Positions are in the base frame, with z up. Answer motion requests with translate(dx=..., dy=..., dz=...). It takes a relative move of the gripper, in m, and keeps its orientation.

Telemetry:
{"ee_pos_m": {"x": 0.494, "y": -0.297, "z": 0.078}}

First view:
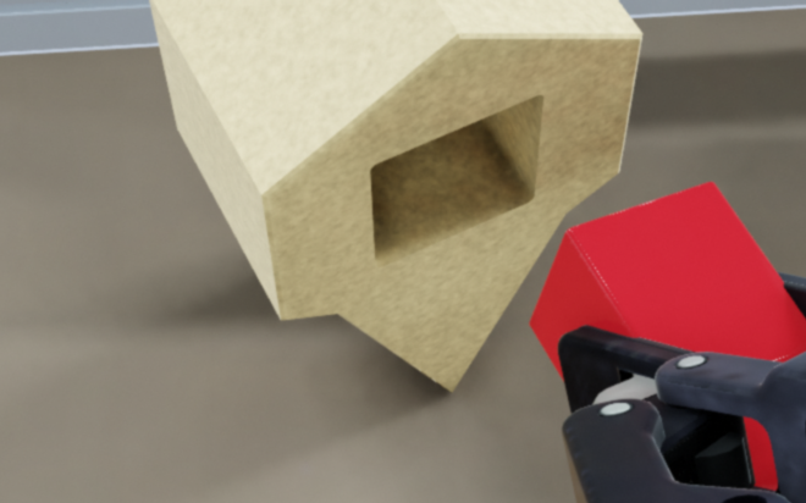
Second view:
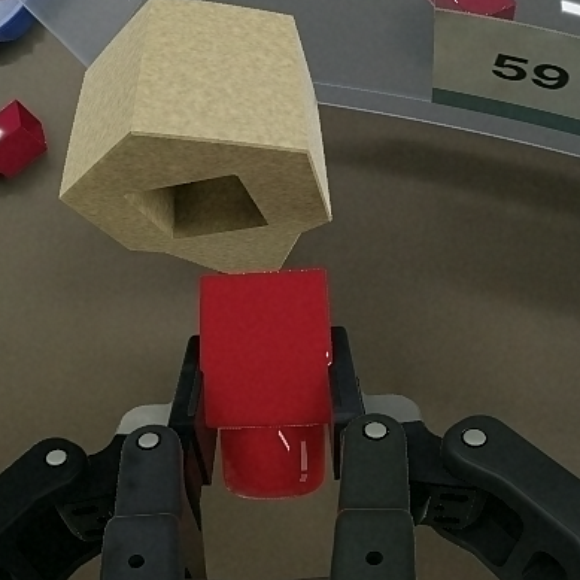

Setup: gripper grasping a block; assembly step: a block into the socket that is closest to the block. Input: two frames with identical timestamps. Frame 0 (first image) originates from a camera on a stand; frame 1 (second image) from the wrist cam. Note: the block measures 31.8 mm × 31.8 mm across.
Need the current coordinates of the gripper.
{"x": 0.494, "y": -0.297, "z": 0.078}
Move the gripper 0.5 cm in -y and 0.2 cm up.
translate(dx=0.000, dy=-0.005, dz=0.002)
